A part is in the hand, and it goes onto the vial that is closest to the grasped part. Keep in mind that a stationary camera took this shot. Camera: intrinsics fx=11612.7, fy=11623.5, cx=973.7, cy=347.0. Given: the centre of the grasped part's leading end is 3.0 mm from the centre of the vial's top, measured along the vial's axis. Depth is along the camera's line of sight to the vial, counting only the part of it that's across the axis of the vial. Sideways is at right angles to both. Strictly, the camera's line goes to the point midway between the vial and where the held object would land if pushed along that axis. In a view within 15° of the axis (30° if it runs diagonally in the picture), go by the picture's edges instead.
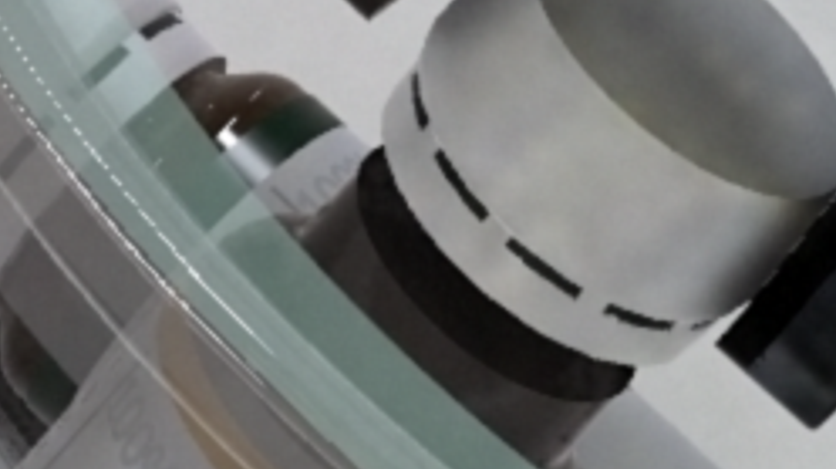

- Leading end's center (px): (540, 220)
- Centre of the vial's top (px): (497, 270)
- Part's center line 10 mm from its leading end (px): (653, 92)
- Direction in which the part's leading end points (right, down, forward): [-0.60, 0.66, 0.45]
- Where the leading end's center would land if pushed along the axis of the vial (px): (506, 258)

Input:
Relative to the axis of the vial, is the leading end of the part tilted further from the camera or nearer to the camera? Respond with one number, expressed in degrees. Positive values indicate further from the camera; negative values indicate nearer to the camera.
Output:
0.3

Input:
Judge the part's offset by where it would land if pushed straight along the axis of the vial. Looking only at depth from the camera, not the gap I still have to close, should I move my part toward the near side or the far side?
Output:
Toward the near side.

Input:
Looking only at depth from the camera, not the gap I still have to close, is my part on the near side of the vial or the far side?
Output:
It's on the far side.

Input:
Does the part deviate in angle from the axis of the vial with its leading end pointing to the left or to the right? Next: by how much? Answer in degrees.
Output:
Right, 0.5°

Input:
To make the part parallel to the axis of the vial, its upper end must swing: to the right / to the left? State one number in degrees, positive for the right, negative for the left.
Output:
0.5
